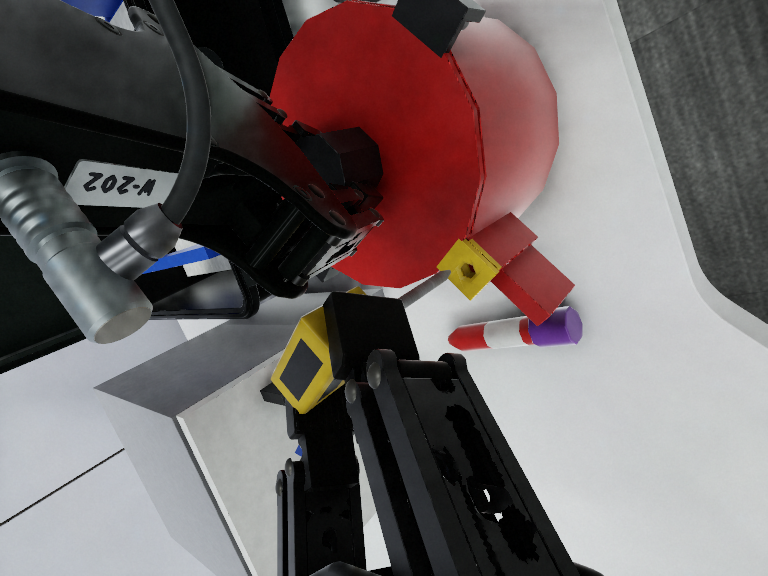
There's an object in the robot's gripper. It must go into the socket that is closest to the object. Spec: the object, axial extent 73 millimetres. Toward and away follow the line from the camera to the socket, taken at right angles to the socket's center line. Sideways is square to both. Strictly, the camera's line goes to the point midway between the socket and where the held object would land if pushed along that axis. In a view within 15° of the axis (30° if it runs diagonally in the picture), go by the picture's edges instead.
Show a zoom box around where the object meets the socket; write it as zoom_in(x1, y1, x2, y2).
zoom_in(380, 200, 480, 300)
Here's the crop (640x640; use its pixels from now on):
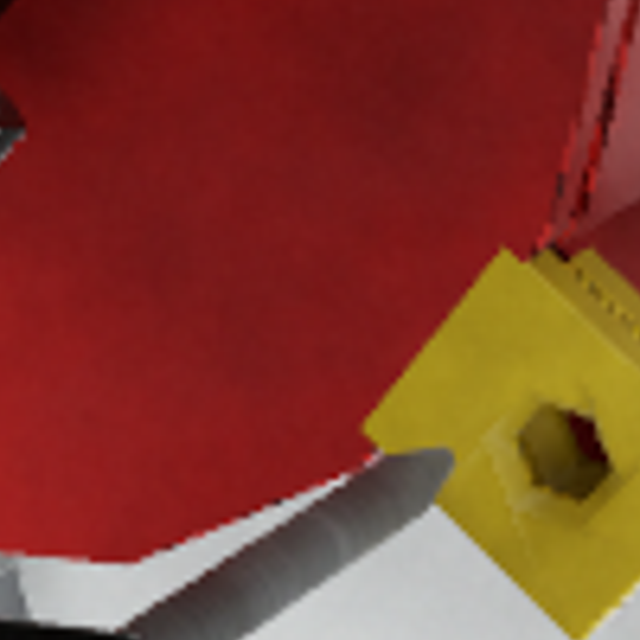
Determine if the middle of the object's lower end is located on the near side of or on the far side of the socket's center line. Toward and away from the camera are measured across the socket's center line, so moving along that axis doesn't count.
Near side
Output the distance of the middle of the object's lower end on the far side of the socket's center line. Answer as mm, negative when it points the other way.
-4.6
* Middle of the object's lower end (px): [446, 457]
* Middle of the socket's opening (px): [552, 461]
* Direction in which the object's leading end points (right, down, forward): [0.61, -0.36, 0.71]
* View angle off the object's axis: 36.7 degrees
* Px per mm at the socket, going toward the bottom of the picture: 16.3
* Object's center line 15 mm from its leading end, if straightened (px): [302, 556]
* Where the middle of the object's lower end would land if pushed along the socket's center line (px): [566, 374]
